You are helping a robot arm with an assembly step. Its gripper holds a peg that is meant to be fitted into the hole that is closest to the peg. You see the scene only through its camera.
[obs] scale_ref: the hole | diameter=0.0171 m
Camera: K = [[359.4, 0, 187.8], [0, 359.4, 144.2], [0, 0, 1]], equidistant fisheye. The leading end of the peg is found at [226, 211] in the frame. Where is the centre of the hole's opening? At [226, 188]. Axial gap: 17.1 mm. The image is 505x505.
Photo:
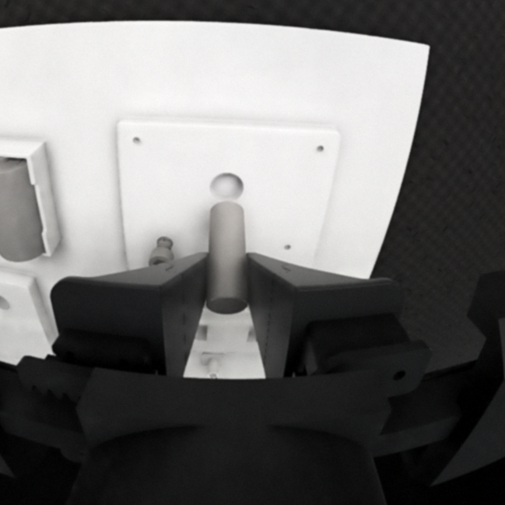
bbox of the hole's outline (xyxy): [209, 173, 243, 202]
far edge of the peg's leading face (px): [227, 222]
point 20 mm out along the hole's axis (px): [227, 209]
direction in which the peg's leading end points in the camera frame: [0.07, -0.62, 0.78]
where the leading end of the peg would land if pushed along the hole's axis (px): [226, 193]
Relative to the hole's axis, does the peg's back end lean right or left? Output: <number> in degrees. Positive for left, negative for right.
1
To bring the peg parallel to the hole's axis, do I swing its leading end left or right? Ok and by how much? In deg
left, 1°
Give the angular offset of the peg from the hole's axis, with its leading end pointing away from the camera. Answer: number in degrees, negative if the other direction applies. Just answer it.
-16
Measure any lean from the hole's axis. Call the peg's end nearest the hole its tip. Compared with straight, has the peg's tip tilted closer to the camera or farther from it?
Closer to the camera.
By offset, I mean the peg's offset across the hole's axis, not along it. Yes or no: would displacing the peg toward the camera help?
Yes
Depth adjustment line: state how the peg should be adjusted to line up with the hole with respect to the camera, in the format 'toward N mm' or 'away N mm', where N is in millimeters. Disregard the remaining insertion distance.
toward 3.3 mm
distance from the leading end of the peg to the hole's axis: 3.3 mm
